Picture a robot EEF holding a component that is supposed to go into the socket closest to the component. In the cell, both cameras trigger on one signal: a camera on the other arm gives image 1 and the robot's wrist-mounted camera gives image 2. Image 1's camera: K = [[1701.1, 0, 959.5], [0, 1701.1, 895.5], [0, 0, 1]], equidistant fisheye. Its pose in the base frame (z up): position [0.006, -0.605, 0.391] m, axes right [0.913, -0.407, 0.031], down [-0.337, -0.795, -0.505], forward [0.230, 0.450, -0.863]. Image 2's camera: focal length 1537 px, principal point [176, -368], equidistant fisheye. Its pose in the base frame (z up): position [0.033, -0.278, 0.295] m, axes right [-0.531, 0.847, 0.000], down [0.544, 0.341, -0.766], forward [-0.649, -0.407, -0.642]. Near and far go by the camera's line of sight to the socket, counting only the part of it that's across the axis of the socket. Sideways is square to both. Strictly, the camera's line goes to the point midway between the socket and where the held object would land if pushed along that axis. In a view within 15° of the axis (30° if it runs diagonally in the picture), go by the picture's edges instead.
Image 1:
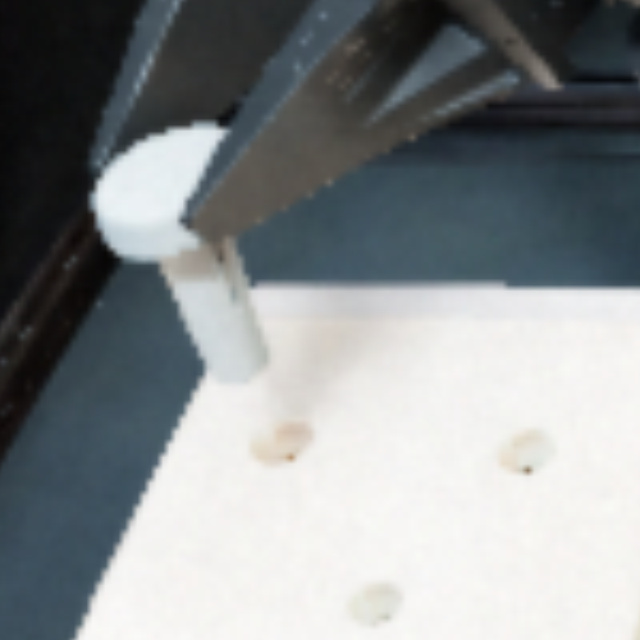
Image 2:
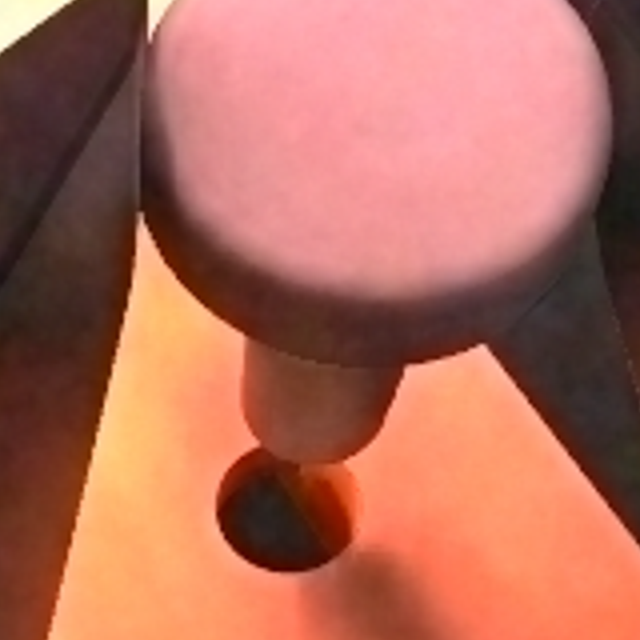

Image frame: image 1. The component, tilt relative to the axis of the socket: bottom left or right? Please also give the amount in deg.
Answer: right, 1 degree
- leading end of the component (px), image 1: [240, 365]
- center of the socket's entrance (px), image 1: [282, 440]
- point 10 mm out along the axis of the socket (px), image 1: [271, 409]
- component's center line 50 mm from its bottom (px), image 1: [173, 189]
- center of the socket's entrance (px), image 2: [288, 506]
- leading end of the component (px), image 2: [314, 400]
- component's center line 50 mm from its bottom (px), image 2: [373, 126]
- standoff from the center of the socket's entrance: 25.7 mm
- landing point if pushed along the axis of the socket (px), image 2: [296, 481]
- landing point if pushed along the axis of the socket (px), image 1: [270, 446]
